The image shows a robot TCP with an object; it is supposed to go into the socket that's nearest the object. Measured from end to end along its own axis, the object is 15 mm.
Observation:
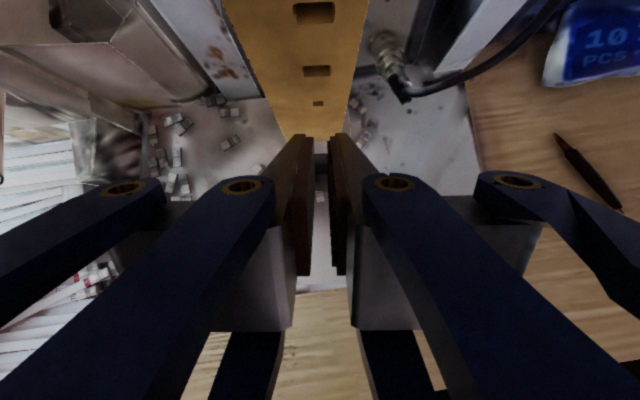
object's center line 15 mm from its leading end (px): (321, 190)
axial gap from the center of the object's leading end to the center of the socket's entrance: 33 mm
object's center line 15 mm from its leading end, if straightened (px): (321, 190)
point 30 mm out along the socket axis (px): (319, 143)

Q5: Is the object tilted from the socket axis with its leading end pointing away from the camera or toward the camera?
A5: toward

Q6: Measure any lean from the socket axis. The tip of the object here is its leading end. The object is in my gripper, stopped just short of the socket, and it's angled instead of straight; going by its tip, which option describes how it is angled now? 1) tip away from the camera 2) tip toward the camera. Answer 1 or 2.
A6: 2

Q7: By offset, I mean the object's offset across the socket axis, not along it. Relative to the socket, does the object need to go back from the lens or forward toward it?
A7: Forward toward the lens, 3 mm.

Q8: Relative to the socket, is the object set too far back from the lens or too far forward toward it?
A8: Too far back from the lens, 3 mm.
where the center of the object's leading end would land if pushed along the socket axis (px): (316, 75)
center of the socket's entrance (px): (316, 71)
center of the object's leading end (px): (320, 153)
